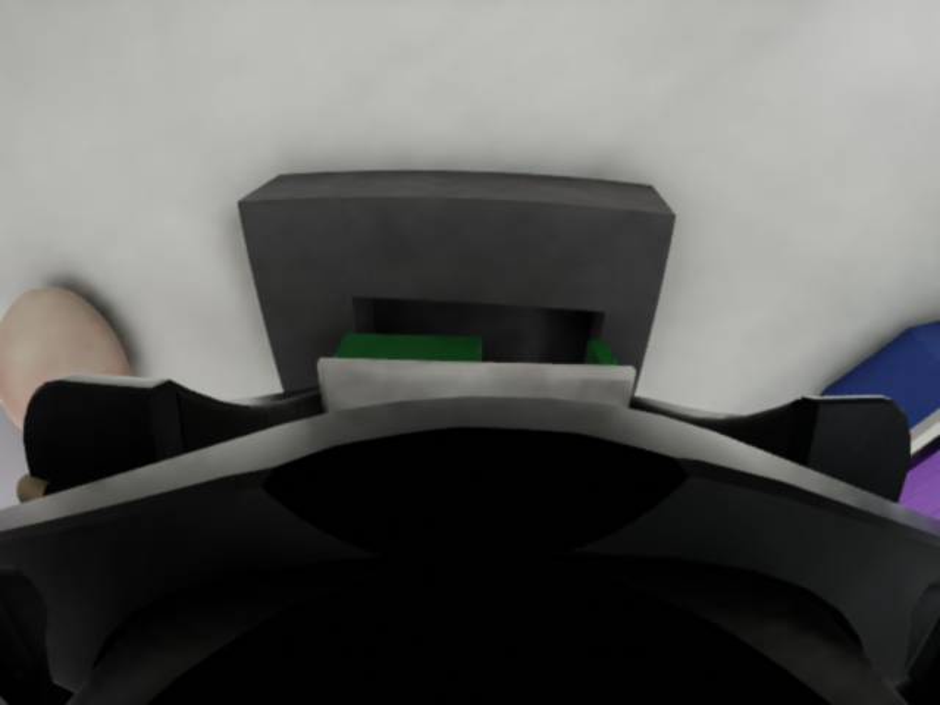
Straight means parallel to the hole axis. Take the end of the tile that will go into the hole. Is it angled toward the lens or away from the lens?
Away from the lens
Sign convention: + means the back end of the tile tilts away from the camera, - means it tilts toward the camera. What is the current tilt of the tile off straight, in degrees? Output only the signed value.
-11
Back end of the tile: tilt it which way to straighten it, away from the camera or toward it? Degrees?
Away from the camera, 11°
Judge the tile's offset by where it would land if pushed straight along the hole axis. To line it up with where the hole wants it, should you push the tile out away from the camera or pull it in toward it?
Pull in
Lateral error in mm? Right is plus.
1.1 mm
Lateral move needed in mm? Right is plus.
-1.1 mm
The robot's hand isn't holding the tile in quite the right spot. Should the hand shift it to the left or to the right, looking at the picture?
It should shift it to the left.
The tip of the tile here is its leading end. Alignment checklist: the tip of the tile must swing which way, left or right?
right
